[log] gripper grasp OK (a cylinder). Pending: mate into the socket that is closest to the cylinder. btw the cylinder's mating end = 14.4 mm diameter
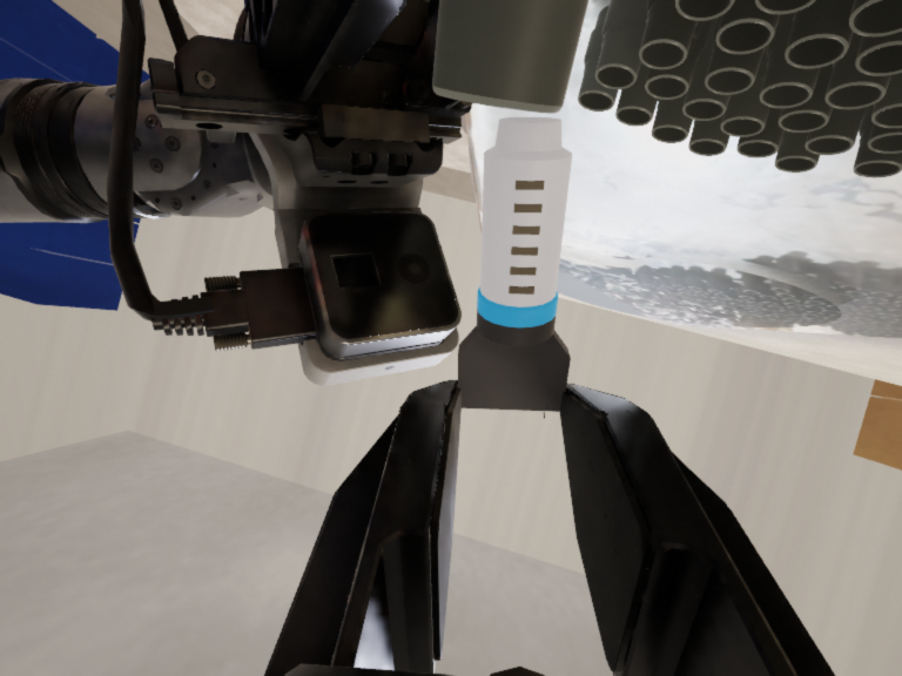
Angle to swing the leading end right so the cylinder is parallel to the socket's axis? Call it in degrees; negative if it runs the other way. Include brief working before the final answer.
Leading end at (530, 119)
50 mm back along its center line: (511, 374)
If it were straight, that would be at (480, 372)
The difference has a component of 30.9 px right
At about 4.65 px/mm, that's 30.9 / 4.65 = 6.6 mm
Its rear end leans asin(6.6 / 50) = 8° that way, so its leading end points left
Answer: +8
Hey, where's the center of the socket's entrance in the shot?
(496, 101)
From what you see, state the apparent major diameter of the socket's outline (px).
115
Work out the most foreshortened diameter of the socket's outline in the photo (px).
7
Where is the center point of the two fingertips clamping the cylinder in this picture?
(509, 391)
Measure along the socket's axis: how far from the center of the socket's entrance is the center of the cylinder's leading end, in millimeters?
1.8 mm
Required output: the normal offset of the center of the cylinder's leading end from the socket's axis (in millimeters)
5.9
